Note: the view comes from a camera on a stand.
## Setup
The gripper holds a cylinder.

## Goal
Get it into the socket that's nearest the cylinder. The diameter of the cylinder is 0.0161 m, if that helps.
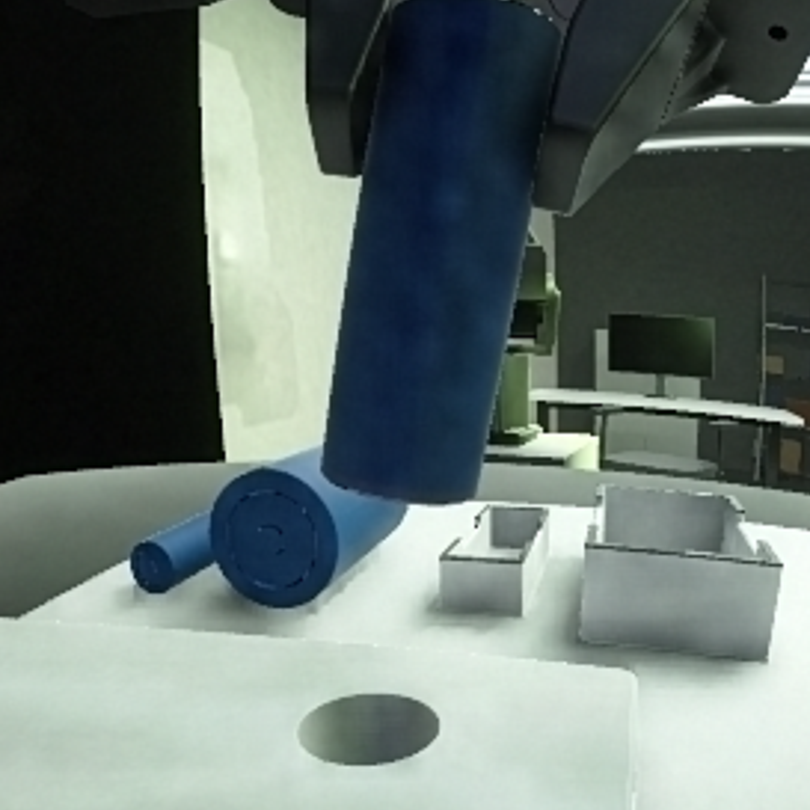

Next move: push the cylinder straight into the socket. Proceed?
No. Swing the cylinder's top 11 degrees to the left and 5 degrees away from the viewer, pivoting on its lower end. Shift the cylinder 5 mm to the left. Then push it straight in.
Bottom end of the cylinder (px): (398, 483)
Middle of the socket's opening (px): (367, 725)
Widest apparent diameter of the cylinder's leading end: 158 px
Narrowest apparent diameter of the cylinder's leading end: 39 px
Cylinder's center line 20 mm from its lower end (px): (430, 290)
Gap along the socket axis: 28 mm
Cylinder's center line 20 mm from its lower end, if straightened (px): (389, 288)
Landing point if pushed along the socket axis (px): (408, 724)
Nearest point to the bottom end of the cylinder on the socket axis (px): (350, 485)
